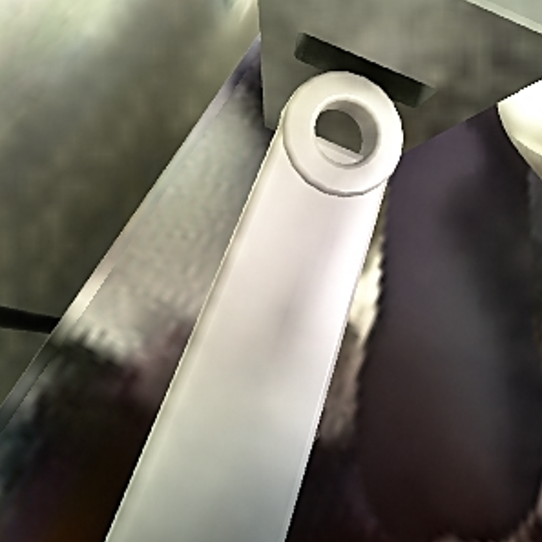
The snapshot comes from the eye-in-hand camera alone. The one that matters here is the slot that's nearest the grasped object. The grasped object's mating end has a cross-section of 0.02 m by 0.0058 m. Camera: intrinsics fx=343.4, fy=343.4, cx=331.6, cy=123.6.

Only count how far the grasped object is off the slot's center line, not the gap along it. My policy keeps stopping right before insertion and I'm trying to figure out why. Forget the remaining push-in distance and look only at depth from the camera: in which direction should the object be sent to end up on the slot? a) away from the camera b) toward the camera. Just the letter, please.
b
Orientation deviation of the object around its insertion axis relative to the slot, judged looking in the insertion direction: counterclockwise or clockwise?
clockwise
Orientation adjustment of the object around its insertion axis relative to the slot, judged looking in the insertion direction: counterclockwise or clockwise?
counterclockwise
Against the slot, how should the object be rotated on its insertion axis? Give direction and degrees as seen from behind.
Anticlockwise 9°
